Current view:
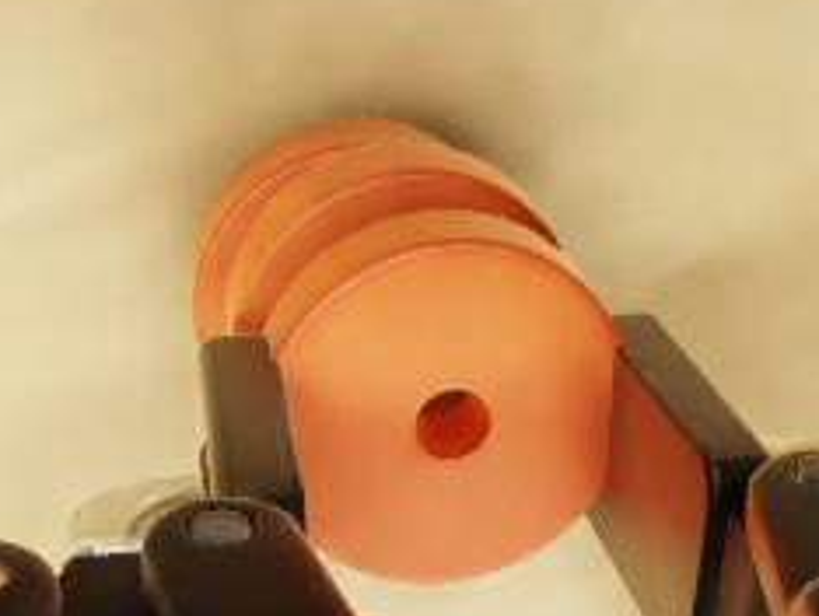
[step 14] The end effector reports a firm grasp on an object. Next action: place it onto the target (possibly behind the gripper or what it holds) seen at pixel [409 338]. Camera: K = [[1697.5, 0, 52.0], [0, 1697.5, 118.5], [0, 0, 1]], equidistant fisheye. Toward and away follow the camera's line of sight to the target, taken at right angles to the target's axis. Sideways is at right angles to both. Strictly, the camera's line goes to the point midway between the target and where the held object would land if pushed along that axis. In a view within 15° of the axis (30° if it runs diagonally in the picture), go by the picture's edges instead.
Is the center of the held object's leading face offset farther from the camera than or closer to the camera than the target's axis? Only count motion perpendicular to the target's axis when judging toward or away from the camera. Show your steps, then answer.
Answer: Leading end at (431, 379), target at (409, 338)
Gap along the axis ≈ 6.1 mm
Pushed straight on, it lands at (420, 353)
Its miss has a component of 18.3 px farther from the camera
Scale that way ≈ 8.46 px/mm
Offset = 18.3 / 8.46 = 2.2 mm
Final answer: Farther
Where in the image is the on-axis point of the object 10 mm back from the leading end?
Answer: (449, 421)
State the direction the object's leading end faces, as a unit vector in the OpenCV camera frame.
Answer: [0.03, -0.26, 0.96]
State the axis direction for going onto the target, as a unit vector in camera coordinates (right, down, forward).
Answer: [0.02, -0.31, 0.95]
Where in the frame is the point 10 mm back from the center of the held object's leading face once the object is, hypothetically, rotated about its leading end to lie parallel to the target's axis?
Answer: (449, 425)
